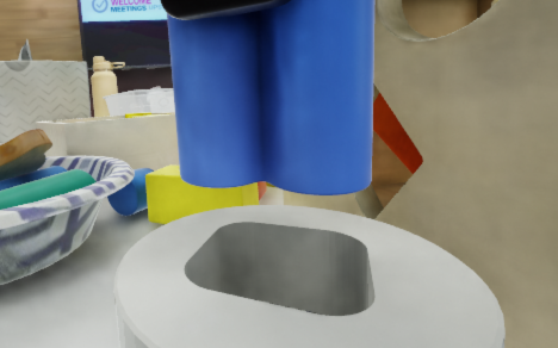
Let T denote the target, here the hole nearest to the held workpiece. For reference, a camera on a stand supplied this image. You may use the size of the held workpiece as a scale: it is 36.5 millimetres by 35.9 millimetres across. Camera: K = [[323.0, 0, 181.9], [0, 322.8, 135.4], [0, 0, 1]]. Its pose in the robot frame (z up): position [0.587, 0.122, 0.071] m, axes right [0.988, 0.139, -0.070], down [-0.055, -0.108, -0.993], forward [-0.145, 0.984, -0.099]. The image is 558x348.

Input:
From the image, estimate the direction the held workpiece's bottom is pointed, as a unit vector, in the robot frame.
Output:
[0.00, 0.08, -1.00]
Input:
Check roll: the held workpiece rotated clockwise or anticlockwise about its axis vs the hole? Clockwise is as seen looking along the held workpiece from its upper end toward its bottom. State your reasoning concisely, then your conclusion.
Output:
Across its bottom, its midline runs from (197, 161) to (366, 167)
Matched to the hole, that would run from (199, 160) to (366, 168)
So it's rolled about 3° anticlockwise
Final answer: anticlockwise
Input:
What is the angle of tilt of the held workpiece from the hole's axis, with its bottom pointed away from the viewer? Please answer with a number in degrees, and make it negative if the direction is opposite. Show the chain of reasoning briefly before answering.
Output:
Bottom at (273, 164)
30 mm back along its center line: (268, 25)
If it were straight, that would be at (267, 27)
The difference has a component of 2.4 px toward the viewer
At about 0.99 px/mm, that's 2.4 / 0.99 = 2.4 mm
Its upper end leans asin(2.4 / 30) = 5° that way, so its bottom points away from the viewer
Final answer: +5
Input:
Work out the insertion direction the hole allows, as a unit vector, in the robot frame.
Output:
[0.00, 0.00, -1.00]
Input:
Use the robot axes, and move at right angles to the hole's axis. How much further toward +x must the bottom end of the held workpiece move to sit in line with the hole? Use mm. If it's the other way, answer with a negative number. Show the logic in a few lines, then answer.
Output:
Move to the right ≈ 0.1 mm, along [0.99, -0.13, 0.00]
Move away from the viewer ≈ -0.5 mm, along [0.13, 0.99, 0.00]
x: 0.1 × 0.99 + -0.5 × 0.13 = 0.0 mm
Final answer: 0.0
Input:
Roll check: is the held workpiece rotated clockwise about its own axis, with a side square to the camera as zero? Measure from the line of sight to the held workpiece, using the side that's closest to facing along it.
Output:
yes
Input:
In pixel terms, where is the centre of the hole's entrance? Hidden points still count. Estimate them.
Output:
(277, 255)
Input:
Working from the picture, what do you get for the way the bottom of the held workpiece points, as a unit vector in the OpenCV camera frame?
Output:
[0.08, 0.98, 0.18]
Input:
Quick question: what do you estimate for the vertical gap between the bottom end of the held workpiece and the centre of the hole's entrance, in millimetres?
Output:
21.1
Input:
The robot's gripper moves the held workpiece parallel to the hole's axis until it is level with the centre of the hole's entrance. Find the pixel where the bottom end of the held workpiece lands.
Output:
(276, 254)
